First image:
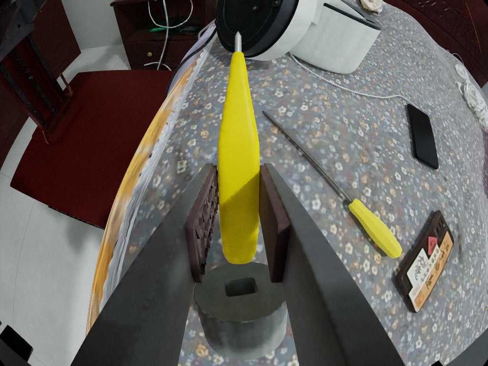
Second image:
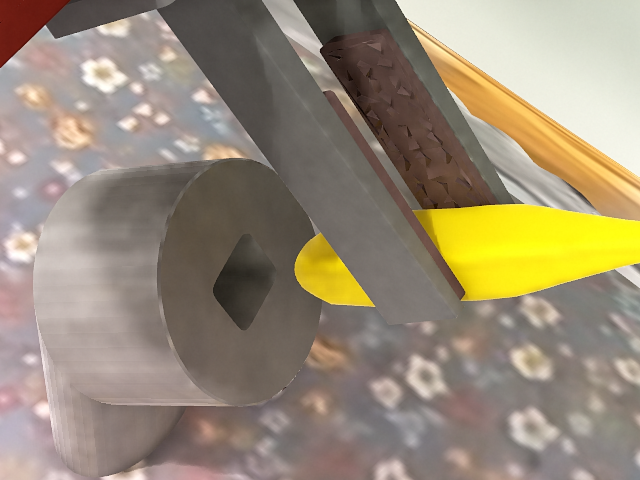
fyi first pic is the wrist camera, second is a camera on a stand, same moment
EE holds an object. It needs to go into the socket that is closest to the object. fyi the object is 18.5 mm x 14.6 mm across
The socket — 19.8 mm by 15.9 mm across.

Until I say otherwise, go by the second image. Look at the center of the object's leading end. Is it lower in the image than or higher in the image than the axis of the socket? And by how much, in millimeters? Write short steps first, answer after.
Leading end at (313, 264), socket at (245, 281)
Gap along the axis ≈ 24.6 mm
Pushed straight in, it lands at (233, 267)
Its miss has a component of 14.4 px toward the top of the picture
Scale that way ≈ 4.26 px/mm
Offset = 14.4 / 4.26 = 3.4 mm
Answer: 3.4 mm higher

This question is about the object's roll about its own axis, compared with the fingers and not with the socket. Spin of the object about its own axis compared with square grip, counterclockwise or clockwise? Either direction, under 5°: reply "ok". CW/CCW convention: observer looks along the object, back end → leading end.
ok

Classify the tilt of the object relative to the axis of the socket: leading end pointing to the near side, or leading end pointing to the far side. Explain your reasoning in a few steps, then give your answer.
If it were straight, the object would be seen about 50° from end-on
It's seen about 45° from end-on
Its back end leans 50 - 45 = 5° to the near side, so its leading end points to the far side
Answer: Far side

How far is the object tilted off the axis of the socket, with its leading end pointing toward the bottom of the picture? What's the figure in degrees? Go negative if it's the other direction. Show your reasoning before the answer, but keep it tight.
Leading end at (313, 264)
50 mm back along its center line: (481, 253)
If it were straight, that would be at (495, 255)
The difference has a component of 3.4 px toward the top of the picture
At about 4.74 px/mm, that's 3.4 / 4.74 = 0.7 mm
Its back end leans asin(0.7 / 50) = 1° that way, so its leading end points toward the bottom of the picture
Answer: 1

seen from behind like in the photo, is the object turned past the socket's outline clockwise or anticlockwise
clockwise

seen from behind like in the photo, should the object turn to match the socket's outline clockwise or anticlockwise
anticlockwise

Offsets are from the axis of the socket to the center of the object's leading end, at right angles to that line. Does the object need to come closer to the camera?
No.

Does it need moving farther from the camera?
Yes.
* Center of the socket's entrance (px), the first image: (240, 286)
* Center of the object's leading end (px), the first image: (239, 258)
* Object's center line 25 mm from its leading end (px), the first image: (238, 216)
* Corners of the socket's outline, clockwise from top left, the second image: (245, 228), (279, 272), (244, 335), (209, 291)
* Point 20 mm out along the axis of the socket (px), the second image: (310, 279)
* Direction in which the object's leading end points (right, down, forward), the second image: [-0.71, 0.05, 0.71]
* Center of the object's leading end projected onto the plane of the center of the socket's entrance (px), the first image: (242, 292)
